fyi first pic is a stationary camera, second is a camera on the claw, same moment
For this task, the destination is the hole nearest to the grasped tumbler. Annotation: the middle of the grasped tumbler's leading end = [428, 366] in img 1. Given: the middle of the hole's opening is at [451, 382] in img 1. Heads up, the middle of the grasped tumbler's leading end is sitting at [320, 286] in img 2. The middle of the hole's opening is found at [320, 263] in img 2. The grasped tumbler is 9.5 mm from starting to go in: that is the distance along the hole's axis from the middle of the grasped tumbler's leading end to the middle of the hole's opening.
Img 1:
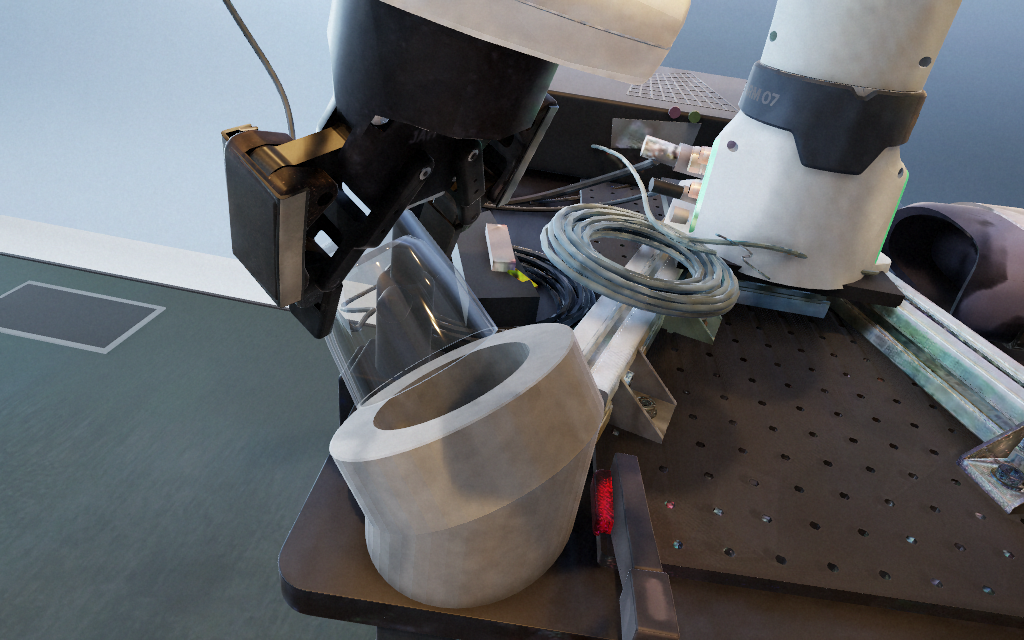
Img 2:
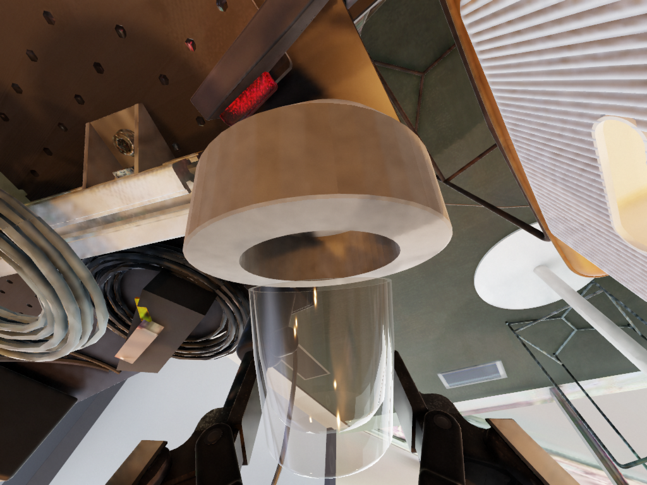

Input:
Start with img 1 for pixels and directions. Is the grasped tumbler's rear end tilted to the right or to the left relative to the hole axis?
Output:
Left
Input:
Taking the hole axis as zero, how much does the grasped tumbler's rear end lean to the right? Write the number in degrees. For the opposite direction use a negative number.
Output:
-3
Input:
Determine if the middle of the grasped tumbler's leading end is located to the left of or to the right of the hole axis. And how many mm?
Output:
Left, 6.5 mm
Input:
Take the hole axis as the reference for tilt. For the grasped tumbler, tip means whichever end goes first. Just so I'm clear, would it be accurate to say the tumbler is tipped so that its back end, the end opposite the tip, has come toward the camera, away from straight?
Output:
No
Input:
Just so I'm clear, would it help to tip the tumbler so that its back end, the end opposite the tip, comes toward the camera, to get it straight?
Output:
Yes
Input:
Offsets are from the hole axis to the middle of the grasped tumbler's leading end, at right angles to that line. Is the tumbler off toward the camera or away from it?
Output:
away
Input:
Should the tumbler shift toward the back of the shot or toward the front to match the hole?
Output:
Toward the front
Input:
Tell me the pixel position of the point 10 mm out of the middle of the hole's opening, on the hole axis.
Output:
[442, 364]
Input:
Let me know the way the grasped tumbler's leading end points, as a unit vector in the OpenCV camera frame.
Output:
[0.48, 0.87, 0.12]
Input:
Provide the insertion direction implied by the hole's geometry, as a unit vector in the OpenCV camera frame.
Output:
[0.40, 0.89, 0.22]
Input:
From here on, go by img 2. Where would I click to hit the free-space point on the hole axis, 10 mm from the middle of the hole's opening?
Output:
[322, 282]
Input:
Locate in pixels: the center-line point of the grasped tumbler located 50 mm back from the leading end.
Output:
[326, 387]
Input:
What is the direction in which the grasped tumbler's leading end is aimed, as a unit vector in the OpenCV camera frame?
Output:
[-0.07, -0.96, 0.26]
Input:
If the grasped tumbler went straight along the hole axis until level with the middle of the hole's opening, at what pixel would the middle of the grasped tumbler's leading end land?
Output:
[319, 270]
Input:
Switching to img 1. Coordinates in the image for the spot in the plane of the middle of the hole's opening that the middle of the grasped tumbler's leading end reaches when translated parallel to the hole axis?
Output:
[436, 383]
